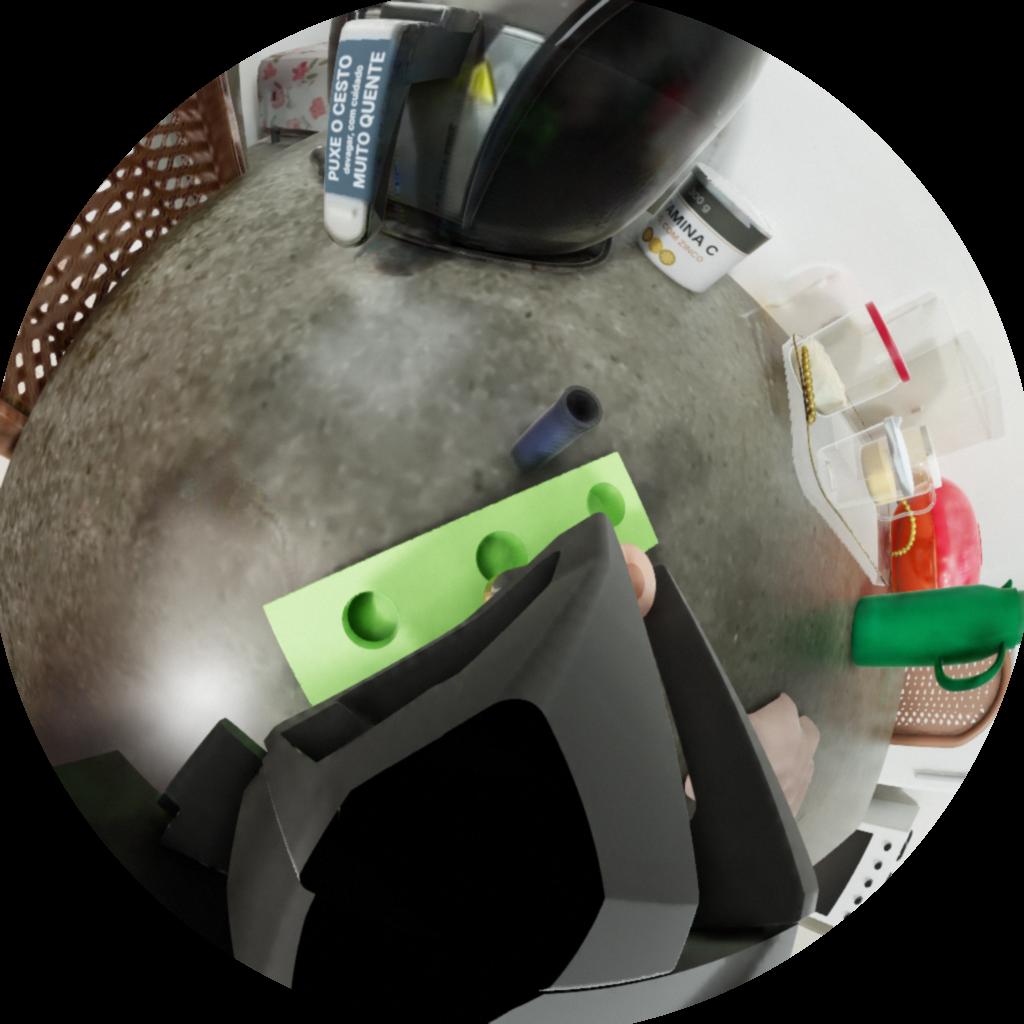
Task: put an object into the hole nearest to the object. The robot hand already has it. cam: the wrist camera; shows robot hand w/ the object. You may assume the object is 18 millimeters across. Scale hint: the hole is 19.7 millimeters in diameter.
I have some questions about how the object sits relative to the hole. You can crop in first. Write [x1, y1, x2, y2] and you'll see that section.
[400, 520, 650, 770]
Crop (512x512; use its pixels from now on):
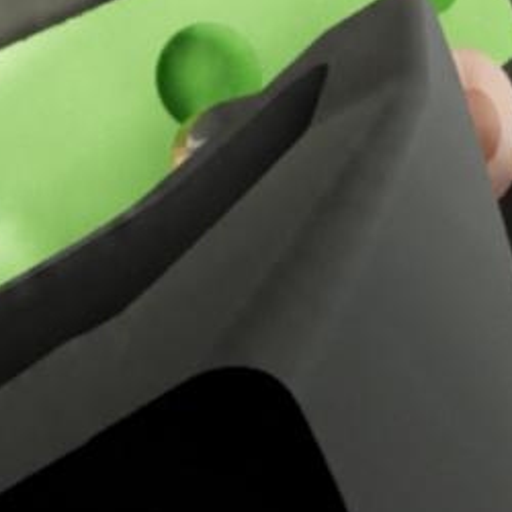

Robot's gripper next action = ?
Tilt the object's rear end 3.7° toward the bottom of the picture and 8.3° toward the viewer, pivoting on its leading end. Move the object 14 mm toward the top of the picture and 3 mm away from the viewer. Then guide it straight in.
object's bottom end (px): x=216, y=159
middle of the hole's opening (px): x=210, y=77
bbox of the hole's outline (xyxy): [155, 22, 261, 133]
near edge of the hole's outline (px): x=155, y=79
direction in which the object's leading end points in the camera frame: [-0.46, 0.25, 0.85]
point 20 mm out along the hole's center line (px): x=250, y=67
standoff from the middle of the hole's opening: 8 mm
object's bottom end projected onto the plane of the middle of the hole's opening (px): x=201, y=157
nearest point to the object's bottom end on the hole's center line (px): x=225, y=73
